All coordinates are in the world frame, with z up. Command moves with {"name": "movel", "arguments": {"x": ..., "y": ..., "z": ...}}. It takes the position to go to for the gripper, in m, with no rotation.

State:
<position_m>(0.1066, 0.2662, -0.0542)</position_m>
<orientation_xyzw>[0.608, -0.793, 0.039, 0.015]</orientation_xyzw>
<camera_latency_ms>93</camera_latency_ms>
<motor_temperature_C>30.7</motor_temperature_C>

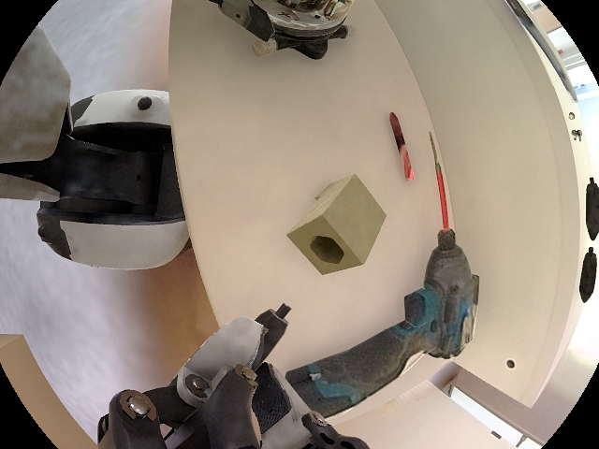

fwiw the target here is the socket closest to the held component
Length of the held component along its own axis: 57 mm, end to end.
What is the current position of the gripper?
(0.1066, 0.2662, -0.0542)
